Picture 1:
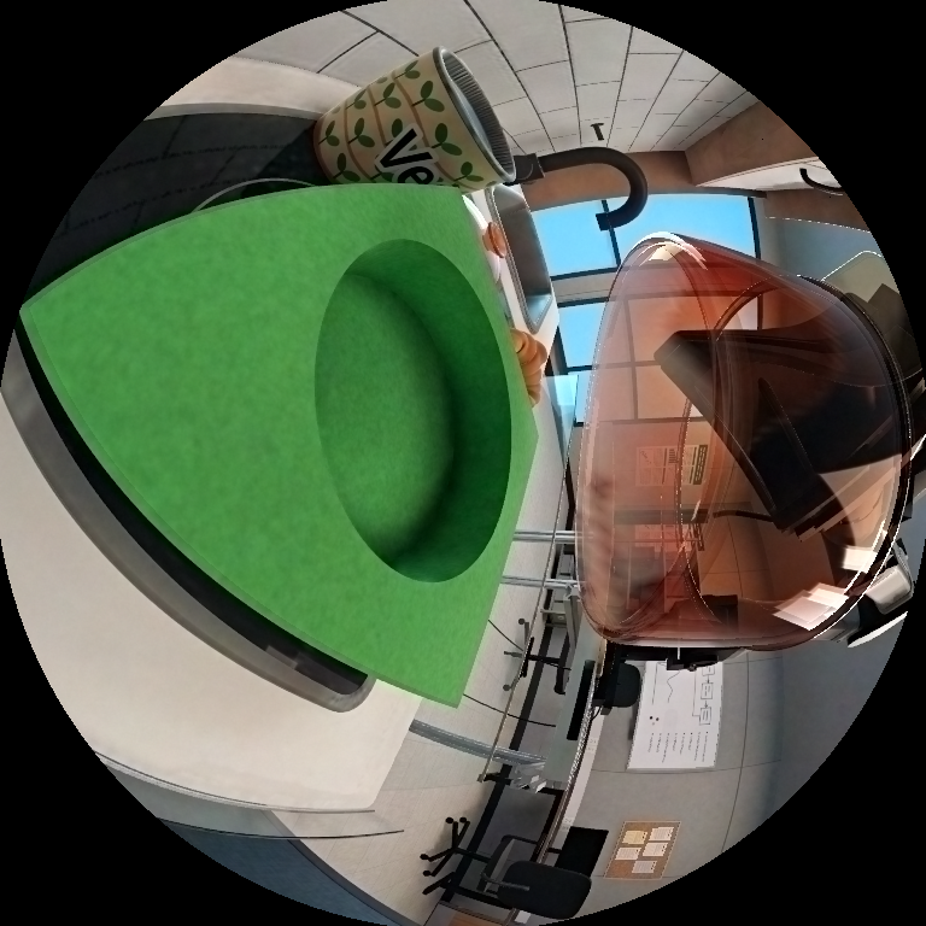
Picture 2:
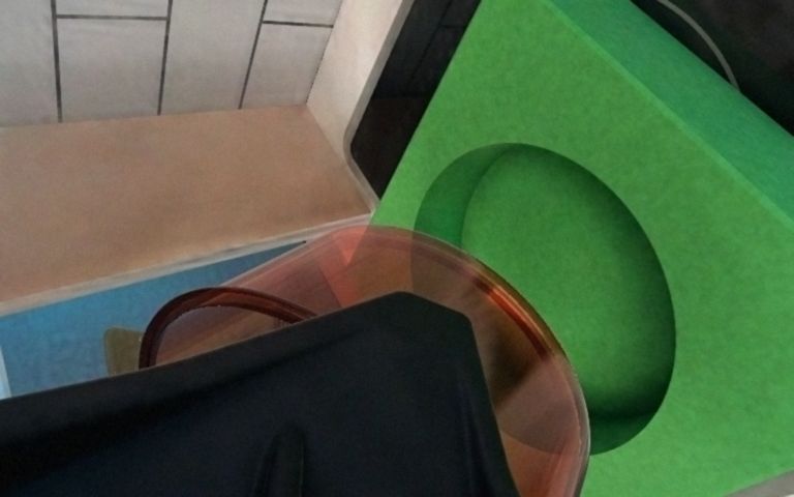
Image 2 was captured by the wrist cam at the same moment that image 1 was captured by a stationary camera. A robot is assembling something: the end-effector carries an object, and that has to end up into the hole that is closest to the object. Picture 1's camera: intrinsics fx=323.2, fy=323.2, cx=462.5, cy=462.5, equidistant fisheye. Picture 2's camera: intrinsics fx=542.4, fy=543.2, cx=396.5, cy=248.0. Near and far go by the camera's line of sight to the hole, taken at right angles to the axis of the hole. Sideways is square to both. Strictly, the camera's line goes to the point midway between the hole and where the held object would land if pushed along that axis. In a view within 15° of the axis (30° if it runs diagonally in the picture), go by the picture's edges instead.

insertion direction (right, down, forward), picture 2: [0.77, -0.22, 0.60]
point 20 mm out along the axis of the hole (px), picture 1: (536, 396)
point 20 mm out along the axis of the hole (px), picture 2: (460, 326)
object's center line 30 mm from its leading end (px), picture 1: (730, 452)

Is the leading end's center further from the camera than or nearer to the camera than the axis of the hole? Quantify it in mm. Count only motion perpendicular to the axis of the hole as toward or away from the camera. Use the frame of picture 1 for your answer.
nearer, 2.2 mm

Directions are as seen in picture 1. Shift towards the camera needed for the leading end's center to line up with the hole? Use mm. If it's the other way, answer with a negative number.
-2.2
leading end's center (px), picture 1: (613, 432)
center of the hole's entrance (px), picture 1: (456, 405)

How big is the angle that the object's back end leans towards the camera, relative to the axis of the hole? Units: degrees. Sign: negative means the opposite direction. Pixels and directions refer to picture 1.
-15

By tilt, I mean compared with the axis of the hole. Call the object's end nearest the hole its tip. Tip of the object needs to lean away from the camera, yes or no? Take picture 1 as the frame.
Yes
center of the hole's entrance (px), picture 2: (514, 302)
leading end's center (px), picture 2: (413, 385)
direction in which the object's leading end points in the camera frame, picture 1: [-0.98, -0.13, 0.18]
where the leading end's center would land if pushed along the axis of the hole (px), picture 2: (514, 334)
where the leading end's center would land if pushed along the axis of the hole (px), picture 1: (455, 441)

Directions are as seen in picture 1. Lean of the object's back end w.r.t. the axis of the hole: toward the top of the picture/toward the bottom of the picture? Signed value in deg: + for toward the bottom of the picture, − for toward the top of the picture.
11

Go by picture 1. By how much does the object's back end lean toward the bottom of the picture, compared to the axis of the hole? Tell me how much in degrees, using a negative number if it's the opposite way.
11

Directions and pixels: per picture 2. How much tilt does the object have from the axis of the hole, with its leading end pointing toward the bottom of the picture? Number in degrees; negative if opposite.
-16

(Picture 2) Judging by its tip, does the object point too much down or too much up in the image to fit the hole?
up
